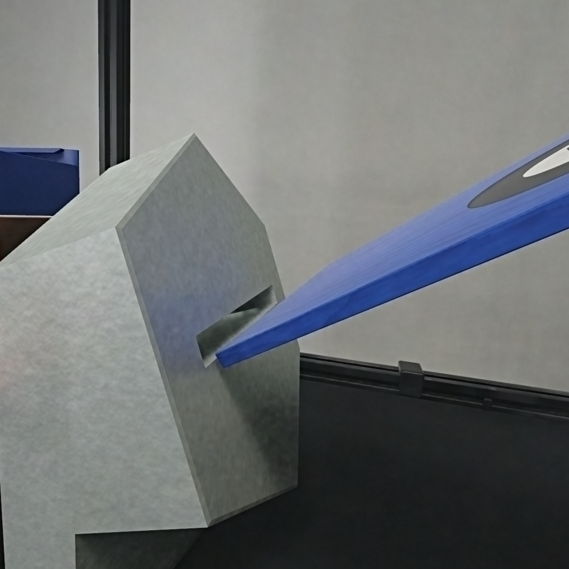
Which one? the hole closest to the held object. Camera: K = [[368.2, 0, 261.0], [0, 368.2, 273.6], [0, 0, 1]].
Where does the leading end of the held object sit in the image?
[288, 304]
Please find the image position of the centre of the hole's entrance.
[248, 314]
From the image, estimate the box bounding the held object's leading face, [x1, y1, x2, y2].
[214, 264, 334, 368]
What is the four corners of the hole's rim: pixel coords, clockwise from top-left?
[195, 336], [272, 284], [277, 302], [205, 368]
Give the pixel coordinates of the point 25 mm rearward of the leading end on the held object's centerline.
[340, 278]
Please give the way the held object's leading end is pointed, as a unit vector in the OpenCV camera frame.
[-0.66, 0.40, 0.64]
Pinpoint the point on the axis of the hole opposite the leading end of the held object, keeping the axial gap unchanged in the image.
[288, 305]
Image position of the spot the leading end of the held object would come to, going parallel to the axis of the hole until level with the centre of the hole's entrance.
[248, 313]
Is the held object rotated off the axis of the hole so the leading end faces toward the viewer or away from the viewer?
away
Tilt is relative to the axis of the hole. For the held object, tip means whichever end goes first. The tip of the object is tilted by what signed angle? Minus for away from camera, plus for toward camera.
-25°
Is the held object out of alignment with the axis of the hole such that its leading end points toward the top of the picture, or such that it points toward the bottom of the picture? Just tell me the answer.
down
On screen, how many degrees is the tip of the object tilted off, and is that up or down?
10°, down
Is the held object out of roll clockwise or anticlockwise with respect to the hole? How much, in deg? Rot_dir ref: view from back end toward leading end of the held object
5° anticlockwise
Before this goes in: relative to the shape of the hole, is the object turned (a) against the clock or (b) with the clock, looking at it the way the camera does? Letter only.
a
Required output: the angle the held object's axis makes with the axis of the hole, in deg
27
